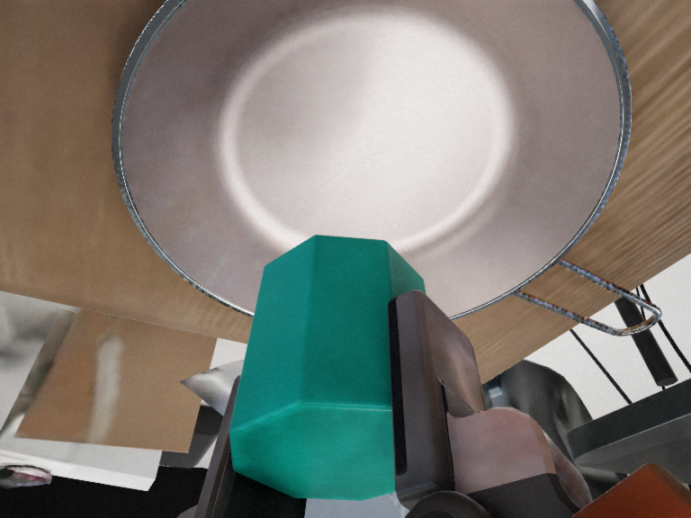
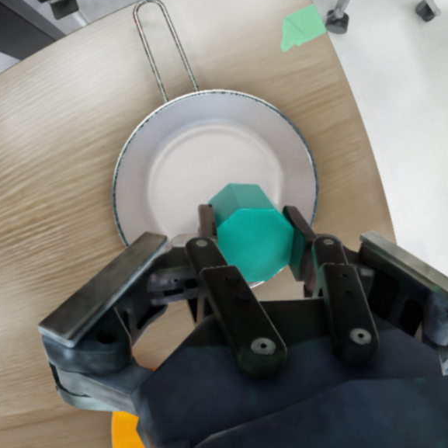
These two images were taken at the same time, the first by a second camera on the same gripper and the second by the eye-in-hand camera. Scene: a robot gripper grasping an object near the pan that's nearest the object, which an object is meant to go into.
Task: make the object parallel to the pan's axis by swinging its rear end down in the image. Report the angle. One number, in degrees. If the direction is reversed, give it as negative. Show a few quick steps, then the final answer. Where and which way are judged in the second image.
Leading end at (240, 214)
30 mm back along its center line: (250, 237)
If it were straight, that would be at (253, 230)
The difference has a component of 7.0 px down in the image
At about 2.01 px/mm, that's 7.0 / 2.01 = 3.5 mm
Its rear end leans asin(3.5 / 30) = 7° that way, so its leading end points up in the image
Answer: -7

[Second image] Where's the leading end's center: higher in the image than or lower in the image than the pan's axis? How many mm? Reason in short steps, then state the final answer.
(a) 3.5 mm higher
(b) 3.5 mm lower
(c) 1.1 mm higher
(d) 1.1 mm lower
Leading end at (240, 214), pan at (219, 198)
Gap along the axis ≈ 28.9 mm
Pushed straight in, it lands at (231, 204)
Its miss has a component of 5.4 px down in the image
Scale that way ≈ 1.54 px/mm
Offset = 5.4 / 1.54 = 3.5 mm
Answer: b

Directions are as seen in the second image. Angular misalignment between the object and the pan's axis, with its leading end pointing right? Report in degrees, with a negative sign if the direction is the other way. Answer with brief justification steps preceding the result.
Leading end at (240, 214)
30 mm back along its center line: (250, 237)
If it were straight, that would be at (253, 230)
The difference has a component of 2.9 px left
At about 2.04 px/mm, that's 2.9 / 2.04 = 1.4 mm
Its rear end leans asin(1.4 / 30) = 3° that way, so its leading end points right
Answer: +3
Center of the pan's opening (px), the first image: (368, 207)
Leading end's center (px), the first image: (341, 294)
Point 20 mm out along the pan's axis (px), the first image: (373, 260)
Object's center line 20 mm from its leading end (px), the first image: (340, 362)
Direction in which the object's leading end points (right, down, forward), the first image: [0.01, -0.66, 0.75]
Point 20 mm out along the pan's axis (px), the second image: (224, 205)
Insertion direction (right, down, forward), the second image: [-0.03, -0.15, 0.99]
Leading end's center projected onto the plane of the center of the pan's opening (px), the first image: (339, 214)
